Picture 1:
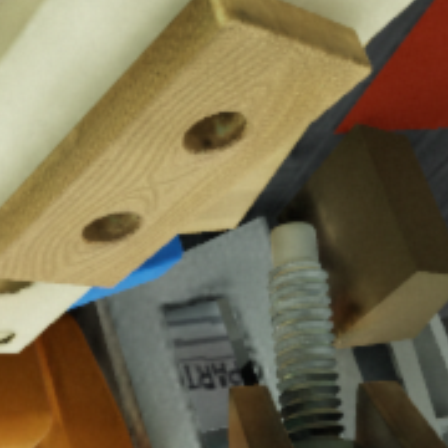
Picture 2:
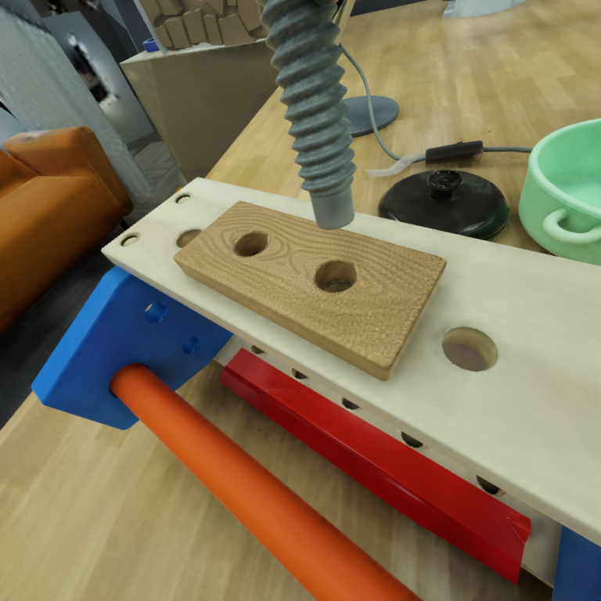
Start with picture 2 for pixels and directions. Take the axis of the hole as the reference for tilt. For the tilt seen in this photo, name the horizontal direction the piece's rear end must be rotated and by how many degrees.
Right, 4°
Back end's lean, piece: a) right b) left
b
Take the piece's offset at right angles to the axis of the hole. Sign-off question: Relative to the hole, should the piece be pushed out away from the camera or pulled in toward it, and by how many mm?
Out away from the camera, 7.3 mm
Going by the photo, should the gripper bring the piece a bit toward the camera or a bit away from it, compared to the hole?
A bit away from the camera, 7.3 mm.
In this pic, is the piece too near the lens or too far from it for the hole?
Too near
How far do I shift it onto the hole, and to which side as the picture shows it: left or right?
1.6 mm to the left
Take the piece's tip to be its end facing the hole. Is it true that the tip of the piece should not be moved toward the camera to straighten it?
Yes
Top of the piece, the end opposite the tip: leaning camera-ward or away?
Away
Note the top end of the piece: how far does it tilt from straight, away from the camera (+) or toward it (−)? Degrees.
13°
